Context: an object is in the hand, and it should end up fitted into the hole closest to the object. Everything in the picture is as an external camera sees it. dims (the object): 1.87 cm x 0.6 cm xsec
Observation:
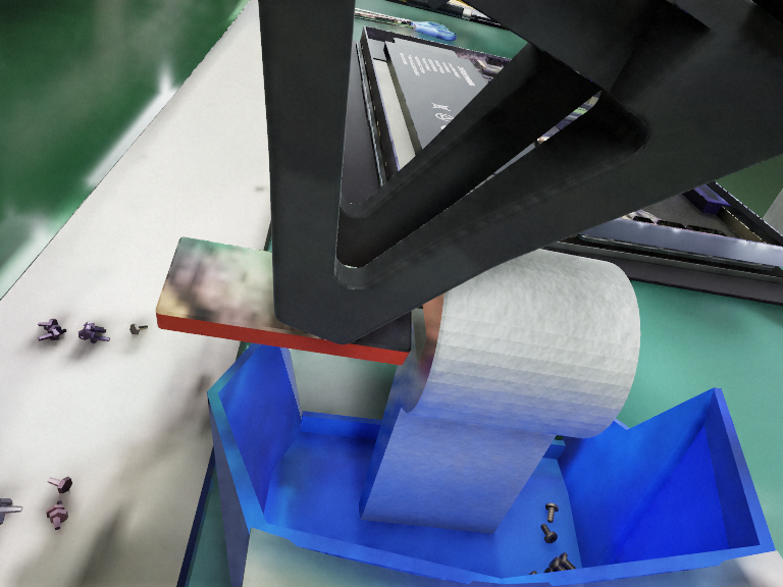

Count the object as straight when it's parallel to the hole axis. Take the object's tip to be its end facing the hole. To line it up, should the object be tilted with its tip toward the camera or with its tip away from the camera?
Tilt it 2° with its tip toward the camera.
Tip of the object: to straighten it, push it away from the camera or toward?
Toward
